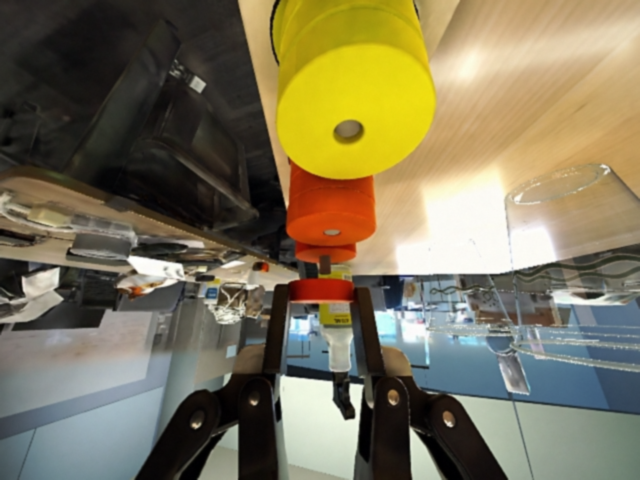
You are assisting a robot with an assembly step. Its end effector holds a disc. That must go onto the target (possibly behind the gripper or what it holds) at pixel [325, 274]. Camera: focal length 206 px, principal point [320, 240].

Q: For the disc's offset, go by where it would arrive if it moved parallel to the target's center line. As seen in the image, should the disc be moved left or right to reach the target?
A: Right
